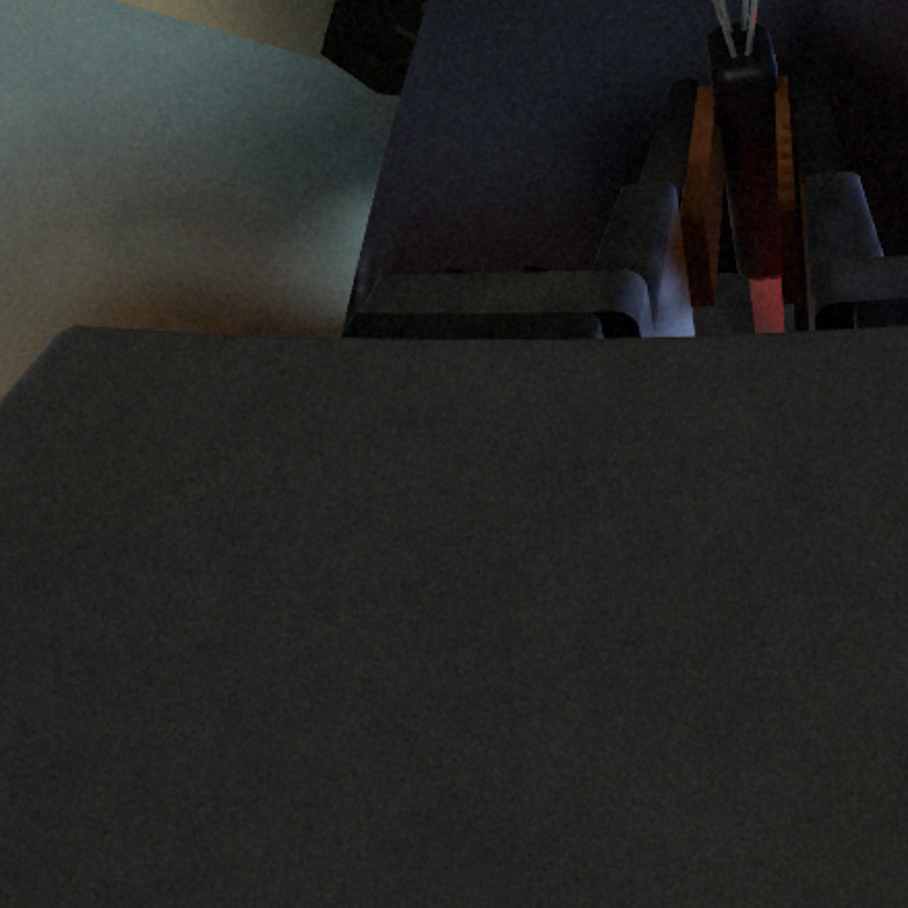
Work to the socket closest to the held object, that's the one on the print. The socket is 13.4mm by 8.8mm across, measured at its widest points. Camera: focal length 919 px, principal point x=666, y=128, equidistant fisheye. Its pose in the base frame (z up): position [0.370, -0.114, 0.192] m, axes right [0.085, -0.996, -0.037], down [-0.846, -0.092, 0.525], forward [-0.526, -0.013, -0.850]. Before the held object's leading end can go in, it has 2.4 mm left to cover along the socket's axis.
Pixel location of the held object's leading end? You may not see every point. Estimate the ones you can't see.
x=768, y=327
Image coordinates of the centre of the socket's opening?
x=752, y=340
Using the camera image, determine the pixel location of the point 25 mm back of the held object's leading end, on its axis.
x=762, y=262
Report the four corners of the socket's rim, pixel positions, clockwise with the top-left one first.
x=732, y=312, x=771, y=315, x=773, y=368, x=732, y=365
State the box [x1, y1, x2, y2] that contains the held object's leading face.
[752, 305, 785, 350]
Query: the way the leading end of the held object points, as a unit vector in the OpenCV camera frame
[0.14, 0.68, 0.72]
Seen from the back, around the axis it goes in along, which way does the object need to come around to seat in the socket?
Clockwise
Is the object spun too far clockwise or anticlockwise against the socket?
anticlockwise
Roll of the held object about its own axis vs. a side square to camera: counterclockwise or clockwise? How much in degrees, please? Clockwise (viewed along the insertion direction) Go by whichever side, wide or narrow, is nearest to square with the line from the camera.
2 degrees counterclockwise
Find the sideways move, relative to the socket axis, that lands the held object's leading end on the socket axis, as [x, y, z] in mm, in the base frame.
[-0.5, 3.2, 1.8]
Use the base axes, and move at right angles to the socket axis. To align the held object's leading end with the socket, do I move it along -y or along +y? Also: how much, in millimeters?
3.2 mm +y
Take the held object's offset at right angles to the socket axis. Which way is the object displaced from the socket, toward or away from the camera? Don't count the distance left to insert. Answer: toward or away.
away
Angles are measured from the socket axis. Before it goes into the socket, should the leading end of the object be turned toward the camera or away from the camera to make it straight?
toward
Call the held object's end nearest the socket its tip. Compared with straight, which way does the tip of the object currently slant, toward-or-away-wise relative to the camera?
Away from the camera
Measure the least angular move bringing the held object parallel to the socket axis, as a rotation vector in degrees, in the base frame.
[3, 1, -12]
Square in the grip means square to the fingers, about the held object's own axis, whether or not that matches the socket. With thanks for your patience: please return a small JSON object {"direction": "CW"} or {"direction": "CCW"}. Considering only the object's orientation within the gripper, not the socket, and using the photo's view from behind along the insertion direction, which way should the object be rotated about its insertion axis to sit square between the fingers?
{"direction": "CW"}
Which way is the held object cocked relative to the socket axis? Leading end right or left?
Right
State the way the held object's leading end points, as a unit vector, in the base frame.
[-0.94, -0.21, -0.26]
